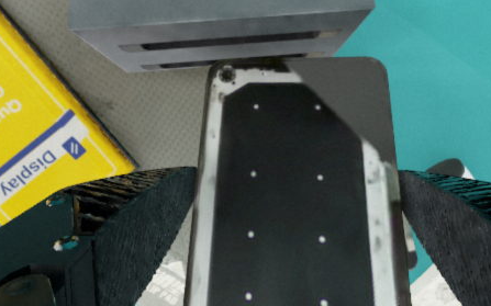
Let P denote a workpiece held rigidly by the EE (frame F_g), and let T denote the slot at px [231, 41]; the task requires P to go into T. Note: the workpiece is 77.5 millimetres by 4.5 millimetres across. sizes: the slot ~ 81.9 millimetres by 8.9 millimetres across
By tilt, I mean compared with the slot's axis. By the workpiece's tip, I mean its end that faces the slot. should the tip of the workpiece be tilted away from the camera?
no
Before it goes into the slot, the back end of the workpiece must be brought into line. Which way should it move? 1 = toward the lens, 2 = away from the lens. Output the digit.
2
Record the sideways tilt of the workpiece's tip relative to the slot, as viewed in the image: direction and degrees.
Right, 7°
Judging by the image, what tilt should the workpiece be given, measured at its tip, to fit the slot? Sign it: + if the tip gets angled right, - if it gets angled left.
-7°
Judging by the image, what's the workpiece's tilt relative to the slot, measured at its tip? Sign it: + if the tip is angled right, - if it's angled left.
7°
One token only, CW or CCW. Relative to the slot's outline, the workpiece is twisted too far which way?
CCW
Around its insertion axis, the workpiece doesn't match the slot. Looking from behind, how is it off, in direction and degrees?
Counter-clockwise by 9°
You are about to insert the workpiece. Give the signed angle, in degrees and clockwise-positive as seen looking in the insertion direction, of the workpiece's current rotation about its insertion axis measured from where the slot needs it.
-9°
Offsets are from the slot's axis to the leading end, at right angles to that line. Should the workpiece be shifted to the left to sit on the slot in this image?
Yes
